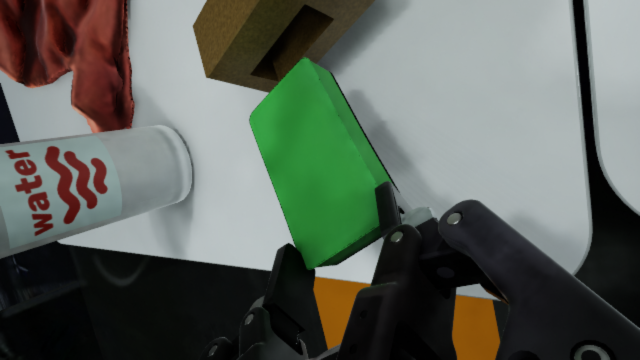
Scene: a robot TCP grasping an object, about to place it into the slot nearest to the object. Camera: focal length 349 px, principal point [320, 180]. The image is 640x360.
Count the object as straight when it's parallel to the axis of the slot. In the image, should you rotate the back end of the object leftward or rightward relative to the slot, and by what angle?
Leftward, 4°

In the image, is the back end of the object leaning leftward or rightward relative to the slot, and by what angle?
Rightward, 4°

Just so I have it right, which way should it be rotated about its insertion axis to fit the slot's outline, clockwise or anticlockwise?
Anticlockwise

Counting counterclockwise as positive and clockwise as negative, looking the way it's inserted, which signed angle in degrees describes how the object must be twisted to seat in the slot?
8°

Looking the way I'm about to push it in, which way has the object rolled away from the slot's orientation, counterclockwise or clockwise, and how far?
Clockwise, 8°.

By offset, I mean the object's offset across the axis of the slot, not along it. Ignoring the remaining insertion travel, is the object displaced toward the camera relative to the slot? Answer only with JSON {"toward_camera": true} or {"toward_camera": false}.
{"toward_camera": false}

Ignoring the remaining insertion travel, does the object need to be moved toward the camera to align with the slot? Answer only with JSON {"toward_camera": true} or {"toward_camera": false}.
{"toward_camera": true}

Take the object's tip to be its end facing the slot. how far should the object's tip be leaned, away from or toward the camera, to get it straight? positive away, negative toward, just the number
-6°

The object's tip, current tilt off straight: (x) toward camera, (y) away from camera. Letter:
y

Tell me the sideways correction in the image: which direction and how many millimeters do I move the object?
Right, 11 mm

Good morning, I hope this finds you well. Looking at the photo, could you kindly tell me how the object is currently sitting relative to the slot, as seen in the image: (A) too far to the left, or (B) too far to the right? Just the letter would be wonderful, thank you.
A

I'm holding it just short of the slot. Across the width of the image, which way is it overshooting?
To the left.
